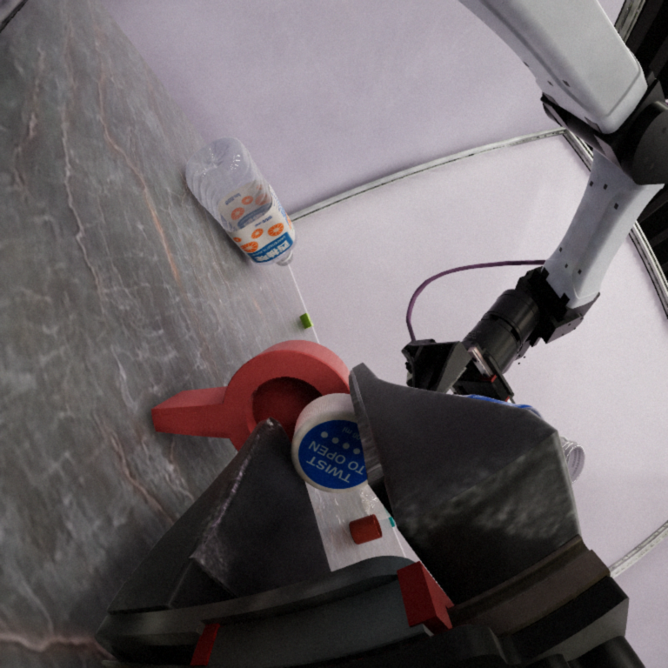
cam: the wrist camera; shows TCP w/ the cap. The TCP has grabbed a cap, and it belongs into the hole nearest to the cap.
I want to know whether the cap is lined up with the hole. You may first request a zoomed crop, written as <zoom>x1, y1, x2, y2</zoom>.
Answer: <zoom>200, 260, 520, 580</zoom>
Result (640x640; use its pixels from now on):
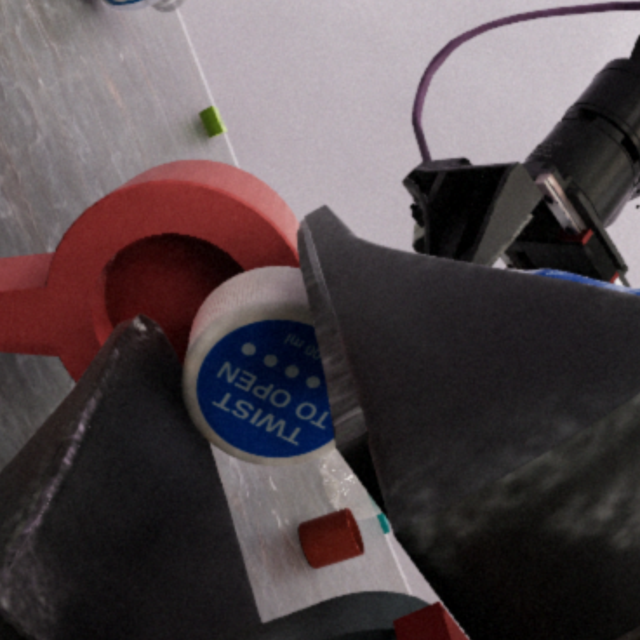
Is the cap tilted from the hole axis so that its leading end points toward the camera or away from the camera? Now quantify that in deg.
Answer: toward, 3 deg
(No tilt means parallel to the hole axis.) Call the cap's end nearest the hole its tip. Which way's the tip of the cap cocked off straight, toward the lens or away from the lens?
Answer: Toward
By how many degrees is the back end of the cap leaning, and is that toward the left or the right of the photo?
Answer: 2°, toward the right.
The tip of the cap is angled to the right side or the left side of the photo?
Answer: It is angled to the left side.
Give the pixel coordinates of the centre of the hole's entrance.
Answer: [174, 317]
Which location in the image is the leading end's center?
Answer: [278, 348]
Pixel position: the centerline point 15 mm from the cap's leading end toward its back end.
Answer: [277, 390]
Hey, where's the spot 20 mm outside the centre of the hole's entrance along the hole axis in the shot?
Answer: [153, 361]
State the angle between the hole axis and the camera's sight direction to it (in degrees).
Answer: 22 deg
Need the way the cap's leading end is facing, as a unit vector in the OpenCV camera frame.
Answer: [0.02, -0.16, 0.99]
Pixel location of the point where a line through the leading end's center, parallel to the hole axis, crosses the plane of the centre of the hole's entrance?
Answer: [278, 335]
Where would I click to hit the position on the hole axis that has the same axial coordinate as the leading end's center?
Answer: [169, 329]
